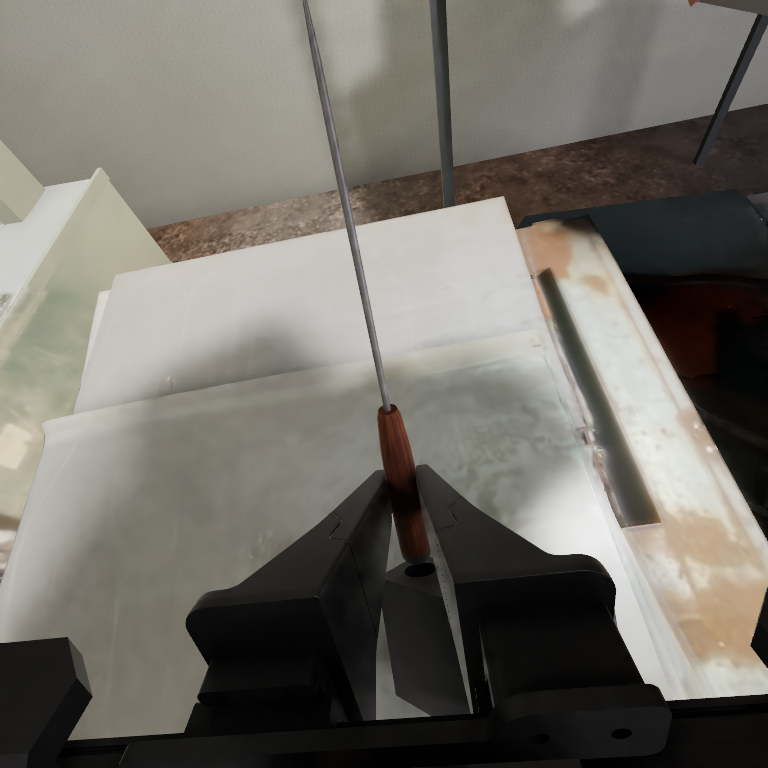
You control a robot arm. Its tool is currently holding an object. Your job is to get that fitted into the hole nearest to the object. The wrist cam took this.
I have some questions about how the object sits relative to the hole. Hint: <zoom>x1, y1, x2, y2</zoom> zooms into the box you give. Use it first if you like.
<zoom>300, 450, 480, 630</zoom>
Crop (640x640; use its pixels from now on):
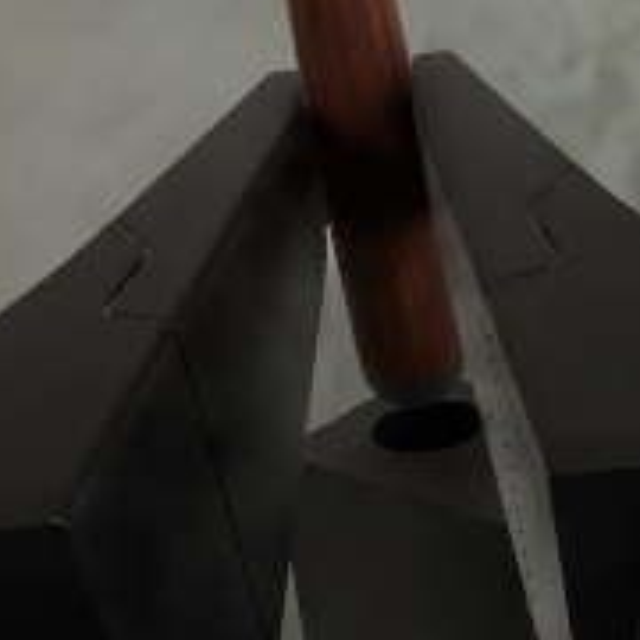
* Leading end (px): (415, 369)
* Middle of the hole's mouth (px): (428, 425)
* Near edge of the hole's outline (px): (432, 451)
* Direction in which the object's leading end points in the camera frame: [0.17, 0.85, 0.51]
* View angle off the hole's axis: 67°
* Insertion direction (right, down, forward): [0.16, 0.99, -0.02]
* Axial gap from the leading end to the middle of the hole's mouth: 5.6 mm
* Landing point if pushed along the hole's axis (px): (424, 420)
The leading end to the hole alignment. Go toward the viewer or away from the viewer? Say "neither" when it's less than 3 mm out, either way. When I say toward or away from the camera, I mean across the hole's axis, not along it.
neither
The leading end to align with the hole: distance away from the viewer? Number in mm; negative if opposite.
-1.5
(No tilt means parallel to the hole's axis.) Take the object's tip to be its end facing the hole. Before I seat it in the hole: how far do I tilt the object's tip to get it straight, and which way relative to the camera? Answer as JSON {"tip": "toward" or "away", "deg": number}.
{"tip": "toward", "deg": 32}
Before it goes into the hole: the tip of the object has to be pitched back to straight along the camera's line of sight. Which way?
Toward the lens
